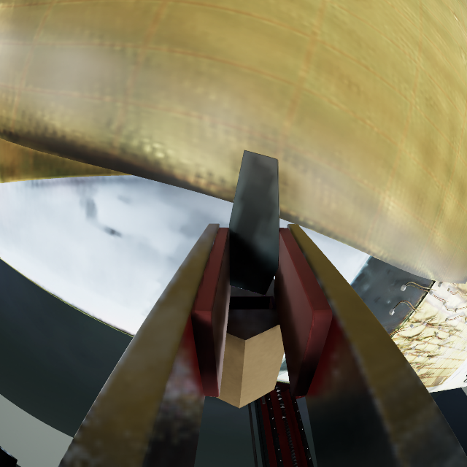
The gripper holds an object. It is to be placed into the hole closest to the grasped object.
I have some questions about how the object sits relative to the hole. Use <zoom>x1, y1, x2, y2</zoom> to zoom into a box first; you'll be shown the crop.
<zoom>110, 110, 380, 380</zoom>
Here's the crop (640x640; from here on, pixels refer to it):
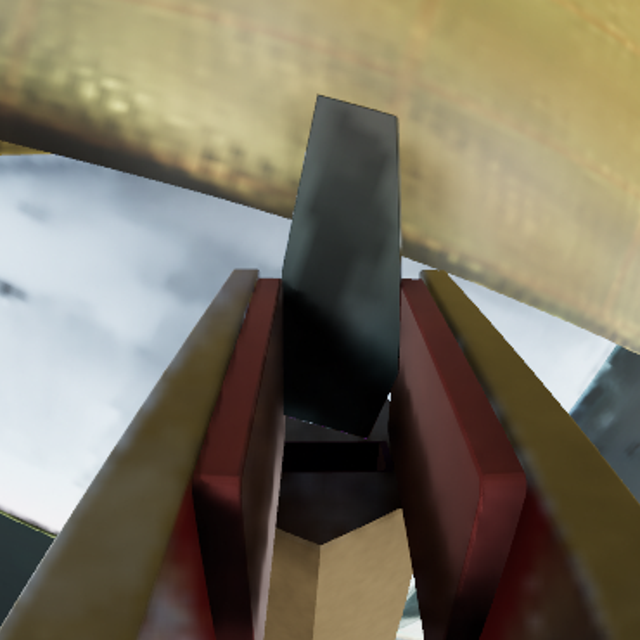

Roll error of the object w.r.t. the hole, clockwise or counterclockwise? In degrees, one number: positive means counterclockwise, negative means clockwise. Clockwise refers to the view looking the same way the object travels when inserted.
-18

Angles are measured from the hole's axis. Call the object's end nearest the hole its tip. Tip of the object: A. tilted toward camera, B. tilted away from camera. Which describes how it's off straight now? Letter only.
A

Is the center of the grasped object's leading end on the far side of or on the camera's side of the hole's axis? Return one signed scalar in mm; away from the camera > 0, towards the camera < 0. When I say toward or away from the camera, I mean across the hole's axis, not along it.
-0.1

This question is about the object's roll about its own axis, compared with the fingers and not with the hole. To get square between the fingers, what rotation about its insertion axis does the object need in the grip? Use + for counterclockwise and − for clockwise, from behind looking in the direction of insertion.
14°

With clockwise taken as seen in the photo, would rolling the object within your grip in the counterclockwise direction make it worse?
No
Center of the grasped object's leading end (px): (336, 431)
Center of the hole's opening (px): (313, 456)
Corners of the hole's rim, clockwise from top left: (243, 442), (379, 442), (387, 470), (240, 470)
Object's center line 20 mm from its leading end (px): (343, 283)
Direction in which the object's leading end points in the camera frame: [-0.03, 0.99, 0.15]
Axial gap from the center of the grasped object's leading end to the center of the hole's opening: 4.5 mm
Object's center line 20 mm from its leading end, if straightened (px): (345, 292)
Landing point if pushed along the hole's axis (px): (334, 458)
